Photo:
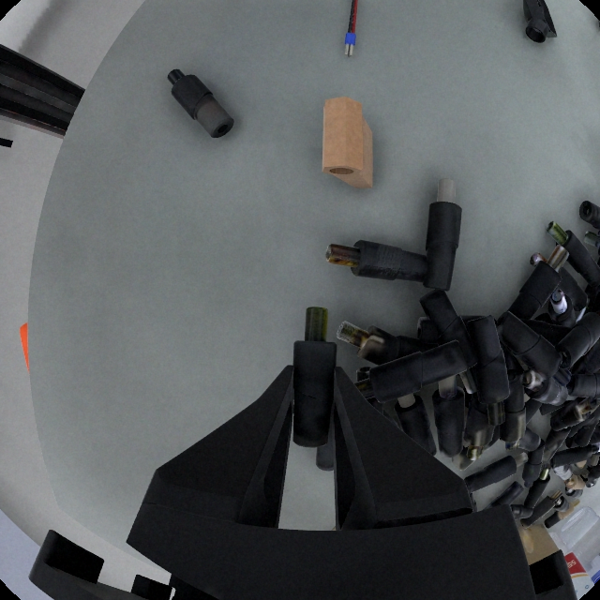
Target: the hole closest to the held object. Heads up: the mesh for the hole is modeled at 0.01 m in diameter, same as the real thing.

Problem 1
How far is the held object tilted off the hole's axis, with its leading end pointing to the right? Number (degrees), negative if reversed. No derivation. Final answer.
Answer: -1.2
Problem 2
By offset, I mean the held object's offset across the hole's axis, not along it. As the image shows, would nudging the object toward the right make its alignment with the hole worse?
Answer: No
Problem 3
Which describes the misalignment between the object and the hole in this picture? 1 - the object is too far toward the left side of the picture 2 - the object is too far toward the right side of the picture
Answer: 1
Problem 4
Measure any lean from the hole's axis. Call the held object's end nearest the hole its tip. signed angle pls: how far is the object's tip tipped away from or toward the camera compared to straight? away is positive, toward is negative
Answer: +20.2°
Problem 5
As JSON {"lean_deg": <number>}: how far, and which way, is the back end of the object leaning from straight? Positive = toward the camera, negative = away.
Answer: {"lean_deg": 20.2}
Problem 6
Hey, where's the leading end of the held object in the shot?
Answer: (317, 308)
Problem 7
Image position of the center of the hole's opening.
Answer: (341, 171)
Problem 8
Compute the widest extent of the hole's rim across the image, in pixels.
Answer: 24
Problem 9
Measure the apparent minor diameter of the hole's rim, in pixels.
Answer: 6
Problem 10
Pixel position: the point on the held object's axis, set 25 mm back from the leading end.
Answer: (314, 368)
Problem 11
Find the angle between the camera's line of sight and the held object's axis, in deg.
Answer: 82.1
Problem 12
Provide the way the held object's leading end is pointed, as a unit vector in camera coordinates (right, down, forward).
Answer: [0.05, -0.99, 0.16]
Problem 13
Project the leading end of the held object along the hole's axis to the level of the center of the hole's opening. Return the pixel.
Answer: (322, 170)
